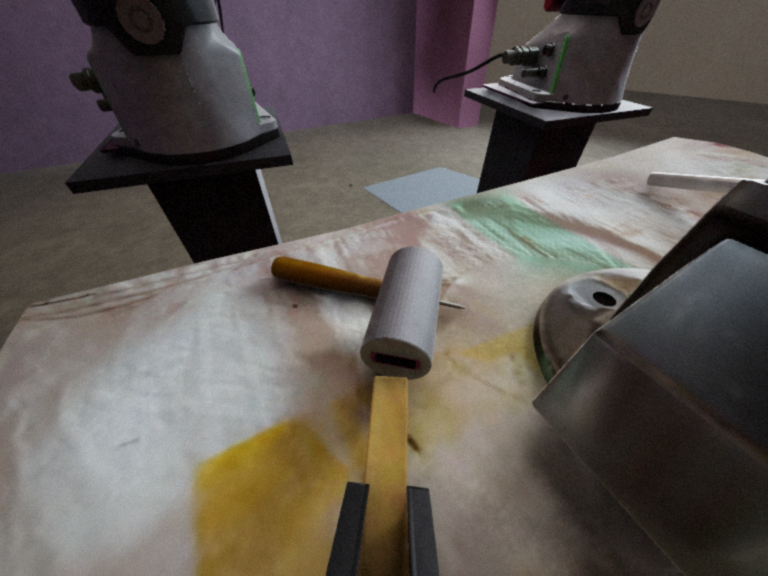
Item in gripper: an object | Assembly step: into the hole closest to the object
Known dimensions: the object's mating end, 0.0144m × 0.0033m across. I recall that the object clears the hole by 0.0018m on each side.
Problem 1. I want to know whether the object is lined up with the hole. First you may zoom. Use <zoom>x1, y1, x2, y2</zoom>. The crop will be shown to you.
<zoom>270, 326, 520, 576</zoom>
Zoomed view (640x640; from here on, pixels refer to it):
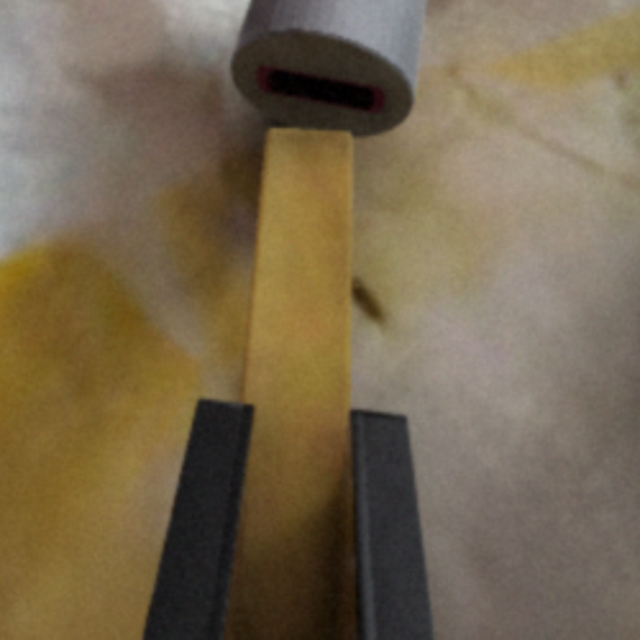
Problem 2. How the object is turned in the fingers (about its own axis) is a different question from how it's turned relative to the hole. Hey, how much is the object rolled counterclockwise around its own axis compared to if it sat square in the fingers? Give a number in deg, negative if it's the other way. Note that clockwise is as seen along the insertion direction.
-0.1
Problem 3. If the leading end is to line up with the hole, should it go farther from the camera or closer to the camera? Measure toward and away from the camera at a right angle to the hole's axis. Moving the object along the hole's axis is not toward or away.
farther
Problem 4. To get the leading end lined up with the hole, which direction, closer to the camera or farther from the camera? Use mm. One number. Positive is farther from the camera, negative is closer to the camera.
1.9
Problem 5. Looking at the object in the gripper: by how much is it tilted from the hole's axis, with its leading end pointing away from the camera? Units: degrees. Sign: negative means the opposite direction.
-8.0
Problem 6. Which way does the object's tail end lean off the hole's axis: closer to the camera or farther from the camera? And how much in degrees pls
farther, 8.0°
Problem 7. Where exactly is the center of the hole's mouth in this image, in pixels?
[319, 89]
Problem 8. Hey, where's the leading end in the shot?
[309, 130]
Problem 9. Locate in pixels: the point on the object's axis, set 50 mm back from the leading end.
[287, 550]
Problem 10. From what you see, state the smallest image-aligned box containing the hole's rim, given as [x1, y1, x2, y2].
[266, 68, 375, 110]
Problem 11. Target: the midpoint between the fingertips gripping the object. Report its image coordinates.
[293, 491]
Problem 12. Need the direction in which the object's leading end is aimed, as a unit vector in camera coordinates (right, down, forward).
[0.07, -0.80, 0.59]
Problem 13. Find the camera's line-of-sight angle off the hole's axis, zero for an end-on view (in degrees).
59.2°
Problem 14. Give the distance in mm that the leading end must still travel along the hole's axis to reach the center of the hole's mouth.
8.6 mm
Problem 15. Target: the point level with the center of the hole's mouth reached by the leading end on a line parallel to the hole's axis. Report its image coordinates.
[319, 83]
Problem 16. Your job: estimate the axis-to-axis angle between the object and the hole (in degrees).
12.3°
